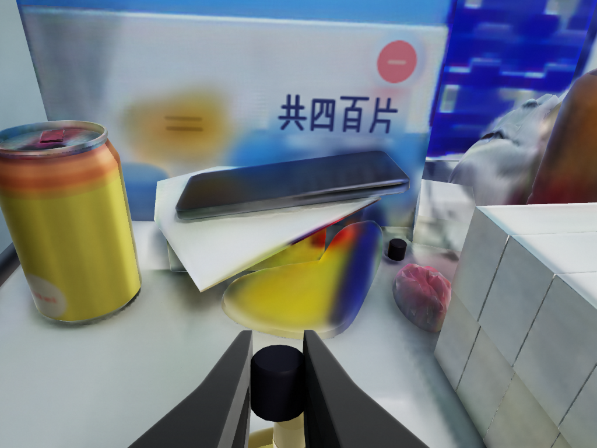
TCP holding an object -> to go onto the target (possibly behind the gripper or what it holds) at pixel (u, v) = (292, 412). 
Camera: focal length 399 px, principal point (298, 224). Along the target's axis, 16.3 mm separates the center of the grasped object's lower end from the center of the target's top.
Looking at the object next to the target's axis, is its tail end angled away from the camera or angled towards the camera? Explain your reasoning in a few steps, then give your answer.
If it were straight, the object would be seen about 37° from end-on
It's seen about 53° from end-on
Its tail end leans 53 - 37 = 16° away from the camera, so its lower end points towards the camera
Final answer: away
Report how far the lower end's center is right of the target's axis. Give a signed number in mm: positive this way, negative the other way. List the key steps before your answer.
Lower end at (278, 404), target at (292, 412)
Gap along the axis ≈ 16.3 mm
Pushed straight on, it lands at (277, 440)
Its miss has a component of 13.8 px left
Scale that way ≈ 3.32 px/mm
Offset = 13.8 / 3.32 = 4.2 mm
Final answer: -4.2
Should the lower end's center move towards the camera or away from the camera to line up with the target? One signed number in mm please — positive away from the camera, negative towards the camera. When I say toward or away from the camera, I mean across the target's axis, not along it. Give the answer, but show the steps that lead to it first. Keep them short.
Lower end at (278, 404), target at (292, 412)
Gap along the axis ≈ 16.3 mm
Pushed straight on, it lands at (277, 440)
Its miss has a component of 28.3 px towards the camera
Scale that way ≈ 3.09 px/mm
Offset = 28.3 / 3.09 = 9.2 mm
Final answer: +9.2
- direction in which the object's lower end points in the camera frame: [-0.03, 0.98, 0.22]
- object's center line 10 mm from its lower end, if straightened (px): (278, 378)
